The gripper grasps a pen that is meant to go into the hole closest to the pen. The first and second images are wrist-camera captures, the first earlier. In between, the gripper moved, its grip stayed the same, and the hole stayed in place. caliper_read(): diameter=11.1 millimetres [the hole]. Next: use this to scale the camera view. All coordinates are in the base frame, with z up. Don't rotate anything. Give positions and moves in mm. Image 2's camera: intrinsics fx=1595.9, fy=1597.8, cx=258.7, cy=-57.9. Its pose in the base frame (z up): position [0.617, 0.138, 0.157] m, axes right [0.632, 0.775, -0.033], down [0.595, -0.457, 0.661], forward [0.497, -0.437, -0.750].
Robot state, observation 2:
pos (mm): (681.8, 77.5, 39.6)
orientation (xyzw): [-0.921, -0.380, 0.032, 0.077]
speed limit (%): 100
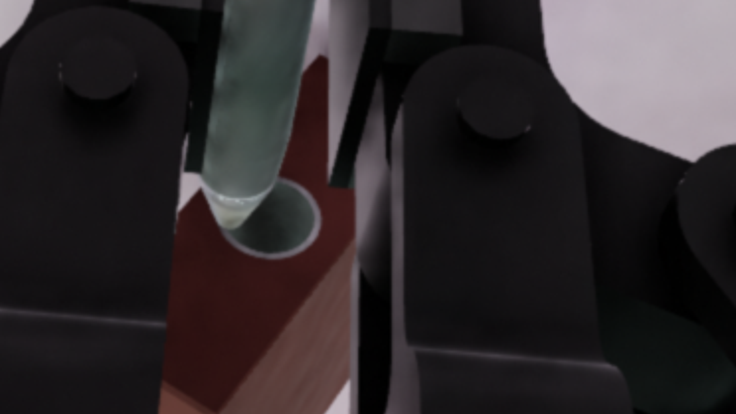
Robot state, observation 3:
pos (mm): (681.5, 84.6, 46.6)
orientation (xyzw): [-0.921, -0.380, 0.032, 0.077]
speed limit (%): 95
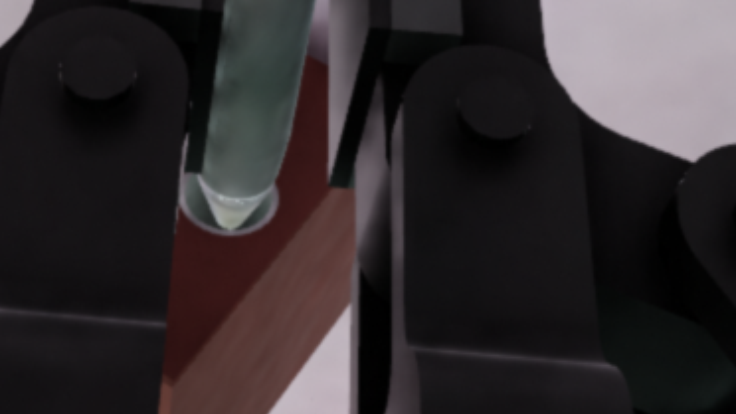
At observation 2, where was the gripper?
(681.8, 77.5, 39.6)
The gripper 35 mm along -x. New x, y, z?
(646.5, 84.6, 46.6)
